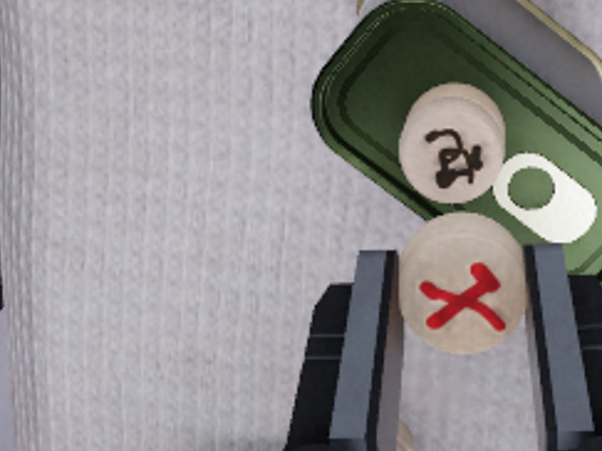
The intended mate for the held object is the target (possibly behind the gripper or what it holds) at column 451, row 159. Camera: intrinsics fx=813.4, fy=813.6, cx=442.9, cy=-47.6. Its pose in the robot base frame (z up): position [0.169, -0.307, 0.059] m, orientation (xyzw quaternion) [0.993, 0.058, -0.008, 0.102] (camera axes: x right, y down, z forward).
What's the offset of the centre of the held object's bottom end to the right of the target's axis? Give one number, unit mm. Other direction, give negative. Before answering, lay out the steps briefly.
Leading end at [462, 267], target at [451, 159]
Gap along the axis ≈ 33.9 mm
Pushed straight on, it lands at [463, 182]
Its miss has a component of 12.8 px right
Scale that way ≈ 4.33 px/mm
Offset = 12.8 / 4.33 = 3.0 mm
Answer: 3.0
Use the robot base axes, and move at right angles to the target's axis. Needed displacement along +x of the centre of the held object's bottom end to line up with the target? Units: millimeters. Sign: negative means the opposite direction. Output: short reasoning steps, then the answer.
Move right ≈ -3.0 mm, along [1.00, 0.09, 0.00]
Move to the far side ≈ -5.8 mm, along [0.09, -1.00, 0.00]
x: -3.0 × 1.0 + -5.8 × 0.09 = -3.5 mm
Answer: -3.5
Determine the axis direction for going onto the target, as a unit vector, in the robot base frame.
[0.00, 0.00, -1.00]
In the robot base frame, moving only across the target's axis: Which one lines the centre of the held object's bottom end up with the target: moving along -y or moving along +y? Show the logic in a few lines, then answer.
Move right ≈ -3.0 mm, along [1.00, 0.09, 0.00]
Move to the far side ≈ -5.8 mm, along [0.09, -1.00, 0.00]
y: -3.0 × 0.09 + -5.8 × -1.0 = 5.5 mm
Answer: +y
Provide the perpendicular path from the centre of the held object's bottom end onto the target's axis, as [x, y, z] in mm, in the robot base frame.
[-3.5, 5.5, 0.0]
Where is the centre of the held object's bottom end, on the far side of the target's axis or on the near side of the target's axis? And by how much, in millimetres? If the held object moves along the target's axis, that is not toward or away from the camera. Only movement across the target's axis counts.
Far side, 5.8 mm
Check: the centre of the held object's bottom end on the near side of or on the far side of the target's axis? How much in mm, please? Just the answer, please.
Far side, 5.8 mm
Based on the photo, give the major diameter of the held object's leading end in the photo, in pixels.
124 px
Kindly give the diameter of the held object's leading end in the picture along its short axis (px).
116 px
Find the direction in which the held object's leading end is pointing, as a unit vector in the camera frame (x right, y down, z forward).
[0.03, -0.13, 0.99]
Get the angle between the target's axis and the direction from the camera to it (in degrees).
26°
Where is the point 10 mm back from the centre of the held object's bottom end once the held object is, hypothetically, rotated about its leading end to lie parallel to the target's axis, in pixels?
[462, 300]
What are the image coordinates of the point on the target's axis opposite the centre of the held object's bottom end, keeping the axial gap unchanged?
[447, 239]
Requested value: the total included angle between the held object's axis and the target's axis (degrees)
4°
